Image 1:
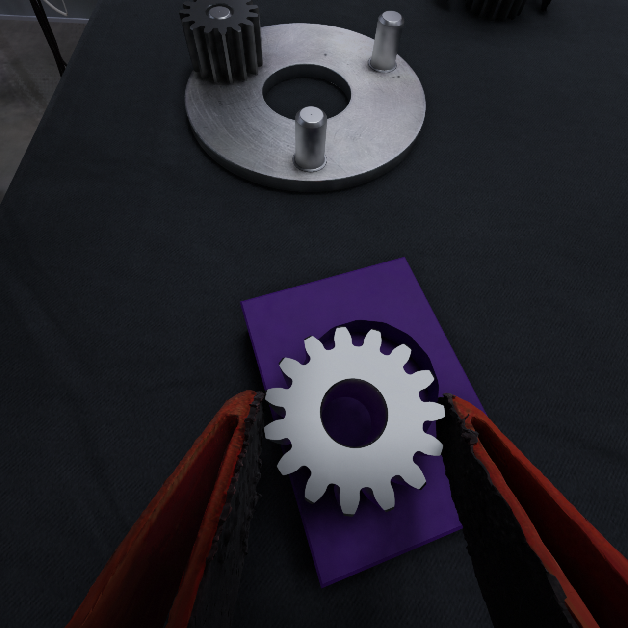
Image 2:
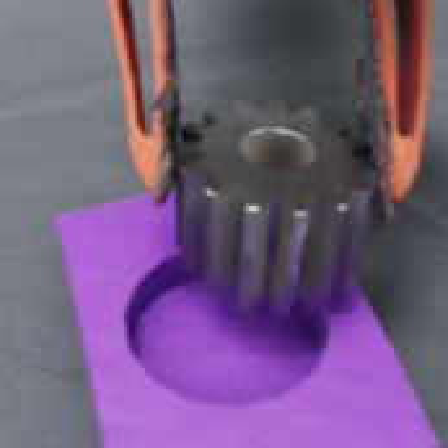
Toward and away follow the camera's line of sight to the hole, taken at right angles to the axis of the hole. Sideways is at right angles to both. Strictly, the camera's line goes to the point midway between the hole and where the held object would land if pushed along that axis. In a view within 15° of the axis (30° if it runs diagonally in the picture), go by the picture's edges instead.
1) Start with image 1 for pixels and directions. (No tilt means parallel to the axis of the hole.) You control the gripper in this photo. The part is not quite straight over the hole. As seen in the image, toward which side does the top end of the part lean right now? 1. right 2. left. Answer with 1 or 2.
2

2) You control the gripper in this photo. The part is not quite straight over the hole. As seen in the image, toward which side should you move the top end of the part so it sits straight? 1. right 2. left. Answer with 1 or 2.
1

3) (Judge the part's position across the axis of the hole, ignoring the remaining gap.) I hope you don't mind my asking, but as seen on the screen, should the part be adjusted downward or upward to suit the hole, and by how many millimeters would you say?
Upward, 14 mm

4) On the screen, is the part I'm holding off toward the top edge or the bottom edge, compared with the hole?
bottom

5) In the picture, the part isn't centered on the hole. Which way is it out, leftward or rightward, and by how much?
Leftward, 9 mm

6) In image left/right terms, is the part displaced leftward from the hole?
Yes

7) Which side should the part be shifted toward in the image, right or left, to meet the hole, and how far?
Right, 9 mm

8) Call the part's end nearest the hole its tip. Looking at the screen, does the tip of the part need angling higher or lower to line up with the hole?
Lower

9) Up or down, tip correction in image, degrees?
Down 3.5°
